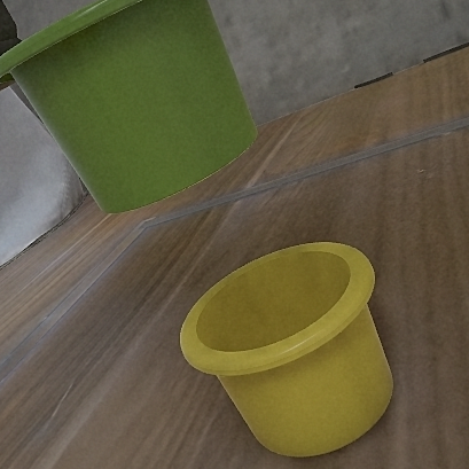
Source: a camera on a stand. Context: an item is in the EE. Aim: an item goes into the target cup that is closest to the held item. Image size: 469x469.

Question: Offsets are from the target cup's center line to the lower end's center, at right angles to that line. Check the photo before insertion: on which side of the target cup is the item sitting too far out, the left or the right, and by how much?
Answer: The left, 6.4 mm
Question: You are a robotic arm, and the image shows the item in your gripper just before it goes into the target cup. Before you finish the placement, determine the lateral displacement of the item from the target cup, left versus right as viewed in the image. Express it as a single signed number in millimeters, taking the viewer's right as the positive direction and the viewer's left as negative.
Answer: -6.4 mm
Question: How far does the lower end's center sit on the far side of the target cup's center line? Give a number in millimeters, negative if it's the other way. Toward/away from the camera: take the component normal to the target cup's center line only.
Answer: -11.4
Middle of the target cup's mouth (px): (269,294)
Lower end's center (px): (179,169)
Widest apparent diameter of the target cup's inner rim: 166 px
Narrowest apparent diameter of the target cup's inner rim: 77 px
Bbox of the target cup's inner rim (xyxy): [195, 249, 350, 349]
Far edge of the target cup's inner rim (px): (253,265)
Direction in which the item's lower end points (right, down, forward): [0.43, 0.86, 0.29]
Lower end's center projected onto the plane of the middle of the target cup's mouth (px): (257,324)
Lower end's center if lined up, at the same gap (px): (199,150)
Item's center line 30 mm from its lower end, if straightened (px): (116,44)
